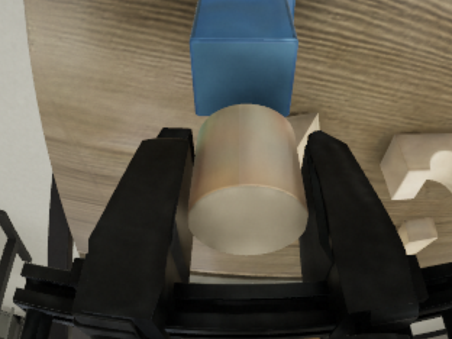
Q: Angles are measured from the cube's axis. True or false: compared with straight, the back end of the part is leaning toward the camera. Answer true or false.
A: true
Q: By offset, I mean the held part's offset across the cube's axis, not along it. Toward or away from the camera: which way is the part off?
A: Away from the camera
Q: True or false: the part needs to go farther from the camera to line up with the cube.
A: False
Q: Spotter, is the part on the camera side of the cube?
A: No
